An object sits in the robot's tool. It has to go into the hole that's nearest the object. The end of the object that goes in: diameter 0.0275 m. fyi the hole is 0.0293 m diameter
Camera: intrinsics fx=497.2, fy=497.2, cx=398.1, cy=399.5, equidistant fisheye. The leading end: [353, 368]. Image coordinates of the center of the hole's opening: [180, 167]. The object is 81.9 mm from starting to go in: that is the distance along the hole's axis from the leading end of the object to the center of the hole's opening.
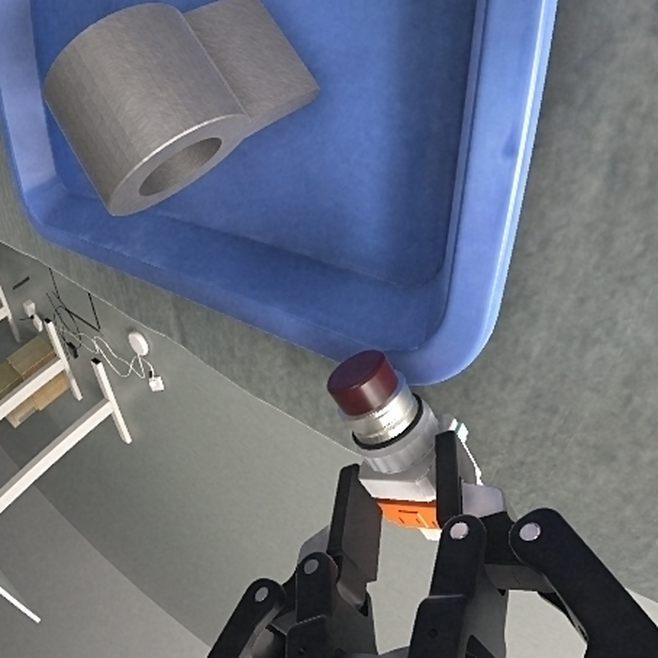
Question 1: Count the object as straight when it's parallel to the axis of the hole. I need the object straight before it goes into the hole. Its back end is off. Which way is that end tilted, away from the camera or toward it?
Away from the camera.
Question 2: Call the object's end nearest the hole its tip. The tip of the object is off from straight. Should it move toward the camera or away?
away
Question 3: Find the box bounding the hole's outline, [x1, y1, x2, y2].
[138, 137, 221, 196]
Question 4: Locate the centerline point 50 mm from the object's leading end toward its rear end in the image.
[423, 474]
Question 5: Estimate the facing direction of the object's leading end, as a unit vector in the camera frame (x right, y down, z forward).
[-0.46, -0.73, -0.51]
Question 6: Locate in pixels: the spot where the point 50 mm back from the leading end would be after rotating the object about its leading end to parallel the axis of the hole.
[431, 486]
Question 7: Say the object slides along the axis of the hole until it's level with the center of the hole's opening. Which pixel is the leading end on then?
[208, 145]
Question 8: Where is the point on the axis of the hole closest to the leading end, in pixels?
[324, 386]
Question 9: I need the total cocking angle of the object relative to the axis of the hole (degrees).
10.6 degrees
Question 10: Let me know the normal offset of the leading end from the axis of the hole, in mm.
11 mm
